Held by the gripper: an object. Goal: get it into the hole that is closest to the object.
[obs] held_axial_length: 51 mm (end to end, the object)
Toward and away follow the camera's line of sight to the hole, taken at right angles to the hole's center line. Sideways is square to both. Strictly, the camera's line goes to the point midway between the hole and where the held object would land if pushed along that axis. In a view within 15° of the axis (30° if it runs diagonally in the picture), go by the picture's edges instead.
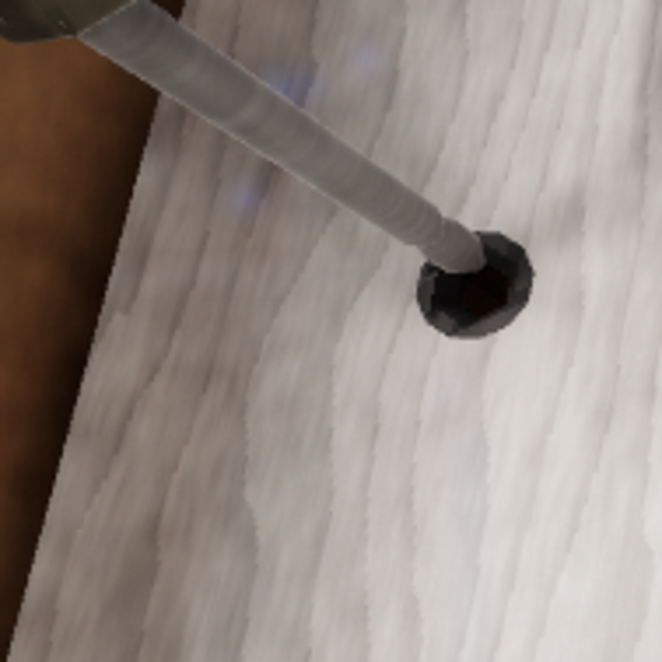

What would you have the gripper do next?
Shift the object 1.6 mm toward the bottom of the picture. Then guide it straight in.

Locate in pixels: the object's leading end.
[476, 263]

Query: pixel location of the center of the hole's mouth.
[475, 284]

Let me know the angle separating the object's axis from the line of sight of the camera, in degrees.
38

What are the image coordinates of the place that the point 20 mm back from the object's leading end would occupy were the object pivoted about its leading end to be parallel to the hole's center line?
[302, 141]

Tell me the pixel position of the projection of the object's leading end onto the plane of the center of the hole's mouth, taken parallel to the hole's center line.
[483, 268]
